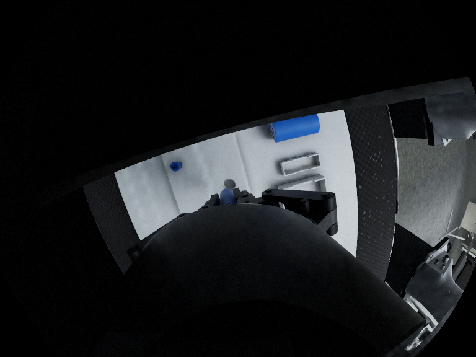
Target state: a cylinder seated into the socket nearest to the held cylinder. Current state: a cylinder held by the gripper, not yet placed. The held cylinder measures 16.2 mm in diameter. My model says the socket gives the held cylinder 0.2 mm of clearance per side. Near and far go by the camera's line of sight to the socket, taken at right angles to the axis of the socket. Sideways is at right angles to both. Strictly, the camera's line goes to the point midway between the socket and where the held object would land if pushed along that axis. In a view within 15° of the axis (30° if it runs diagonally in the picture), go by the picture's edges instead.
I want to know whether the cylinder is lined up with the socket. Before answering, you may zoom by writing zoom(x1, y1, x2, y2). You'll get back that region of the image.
zoom(180, 140, 280, 240)
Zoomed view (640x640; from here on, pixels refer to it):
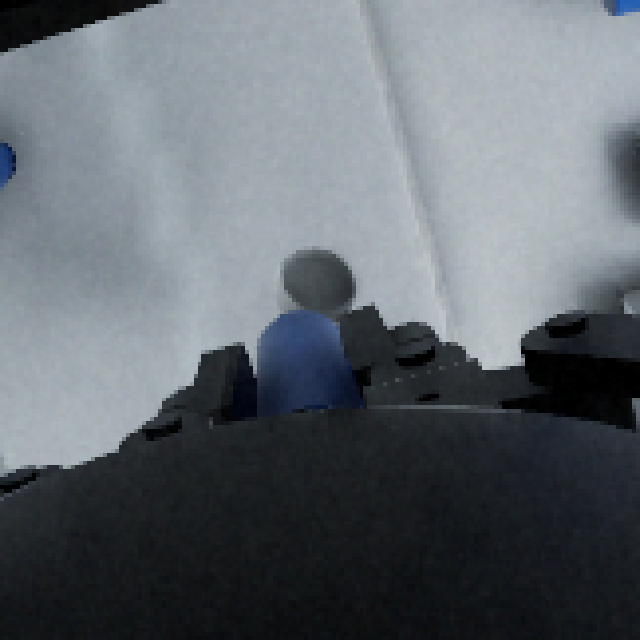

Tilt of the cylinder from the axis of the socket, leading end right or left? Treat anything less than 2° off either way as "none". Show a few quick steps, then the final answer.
Leading end at [301, 353]
20 mm back along its center line: [306, 391]
If it were straight, that would be at [286, 390]
The difference has a component of 19.0 px right
At about 6.24 px/mm, that's 19.0 / 6.24 = 3.0 mm
Its rear end leans asin(3.0 / 20) = 9° that way, so its leading end points left
=> Left

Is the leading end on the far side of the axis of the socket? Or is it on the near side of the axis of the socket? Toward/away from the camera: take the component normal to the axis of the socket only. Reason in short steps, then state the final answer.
Leading end at [301, 353], socket at [313, 288]
Gap along the axis ≈ 33.4 mm
Pushed straight in, it lands at [319, 306]
Its miss has a component of 13.8 px to the far side
Scale that way ≈ 4.7 px/mm
Offset = 13.8 / 4.7 = 2.9 mm
=> Far side

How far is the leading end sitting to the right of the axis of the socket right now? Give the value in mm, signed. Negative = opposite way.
2.6

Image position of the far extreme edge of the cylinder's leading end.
[284, 394]

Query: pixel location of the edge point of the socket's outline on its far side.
[298, 325]

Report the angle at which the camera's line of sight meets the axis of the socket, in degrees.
15
